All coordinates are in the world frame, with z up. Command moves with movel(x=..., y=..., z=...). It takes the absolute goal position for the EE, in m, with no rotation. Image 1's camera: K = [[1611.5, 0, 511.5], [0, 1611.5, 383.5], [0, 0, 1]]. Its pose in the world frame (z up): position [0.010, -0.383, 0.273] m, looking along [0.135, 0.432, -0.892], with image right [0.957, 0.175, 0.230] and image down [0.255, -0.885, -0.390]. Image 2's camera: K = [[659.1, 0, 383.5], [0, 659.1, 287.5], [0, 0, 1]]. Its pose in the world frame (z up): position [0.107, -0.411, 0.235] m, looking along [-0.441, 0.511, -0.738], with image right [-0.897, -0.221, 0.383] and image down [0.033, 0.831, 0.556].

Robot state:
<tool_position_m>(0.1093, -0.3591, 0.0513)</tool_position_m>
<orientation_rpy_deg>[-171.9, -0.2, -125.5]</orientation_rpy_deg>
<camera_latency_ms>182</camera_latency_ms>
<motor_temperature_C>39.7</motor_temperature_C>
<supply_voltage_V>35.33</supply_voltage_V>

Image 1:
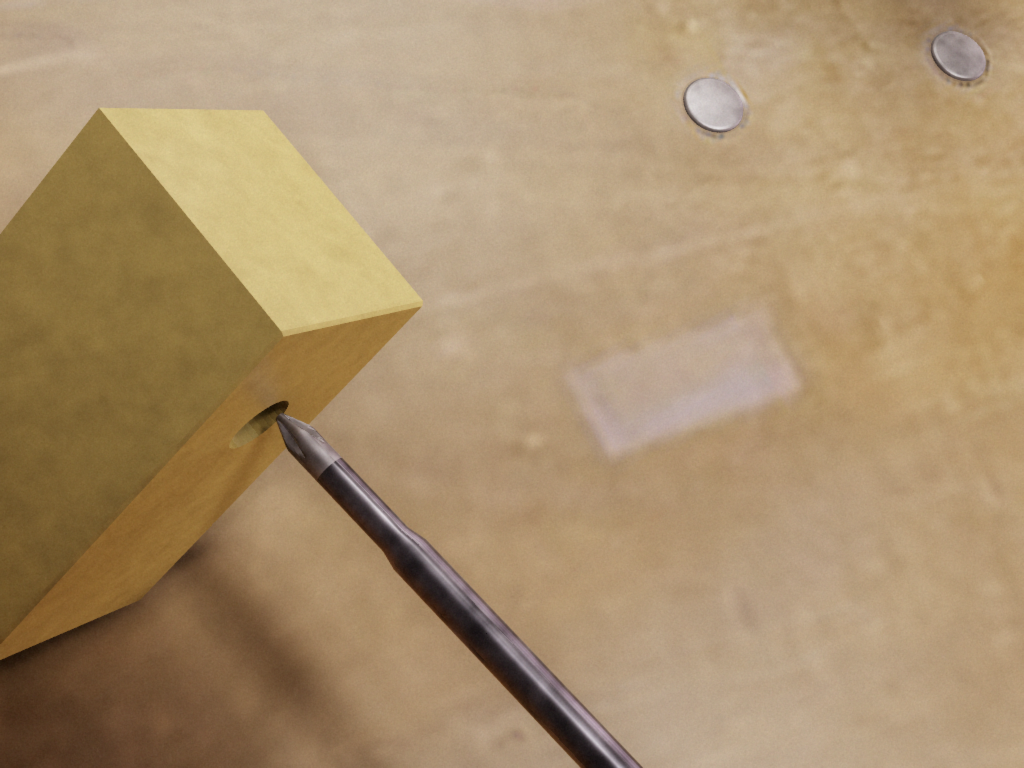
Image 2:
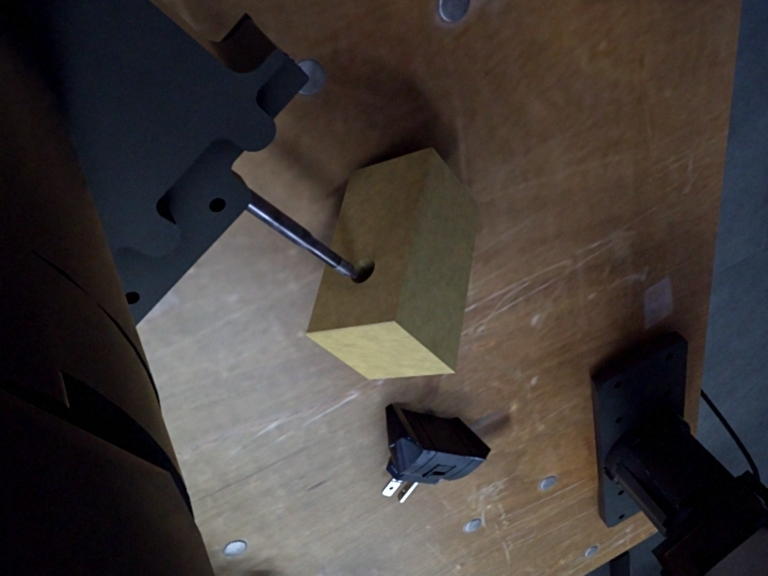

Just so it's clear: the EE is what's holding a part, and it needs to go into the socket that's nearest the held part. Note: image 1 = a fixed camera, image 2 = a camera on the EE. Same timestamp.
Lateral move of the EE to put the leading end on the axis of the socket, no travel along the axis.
movel(x=0.1075, y=-0.3614, z=0.0506)

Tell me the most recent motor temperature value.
39.7 C
